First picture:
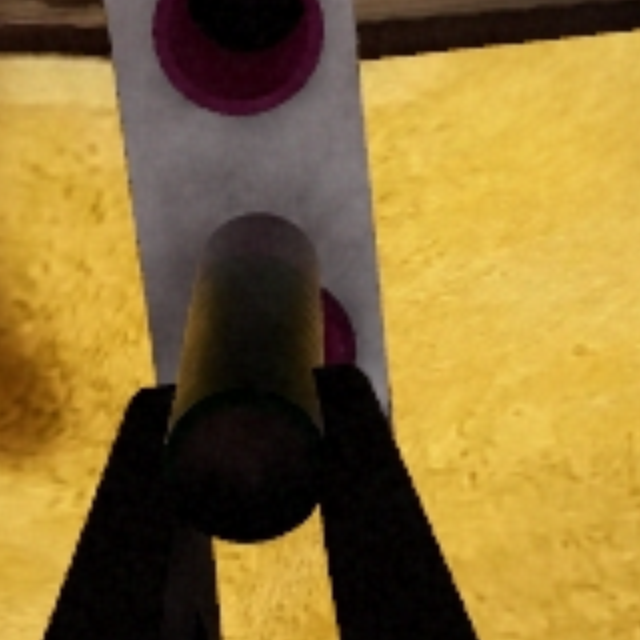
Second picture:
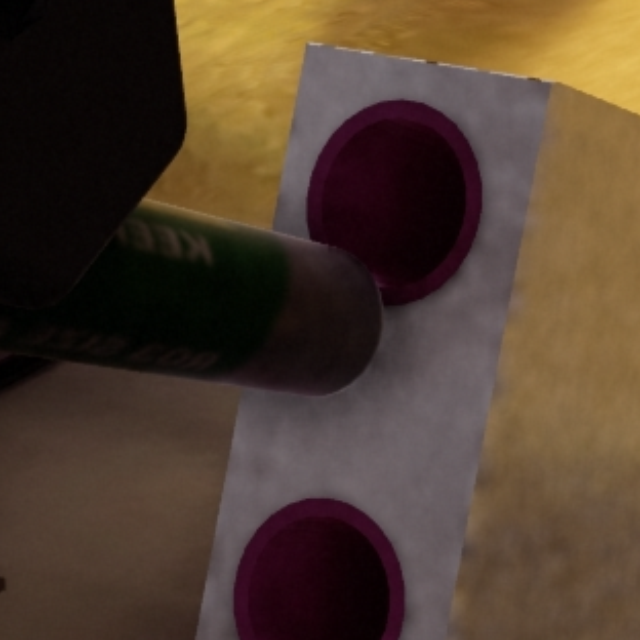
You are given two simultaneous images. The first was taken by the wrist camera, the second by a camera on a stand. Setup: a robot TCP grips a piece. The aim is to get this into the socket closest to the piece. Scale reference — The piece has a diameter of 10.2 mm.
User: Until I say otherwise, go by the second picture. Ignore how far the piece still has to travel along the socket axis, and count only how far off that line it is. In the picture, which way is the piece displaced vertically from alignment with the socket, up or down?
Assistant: Down

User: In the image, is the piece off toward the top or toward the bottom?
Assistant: Bottom
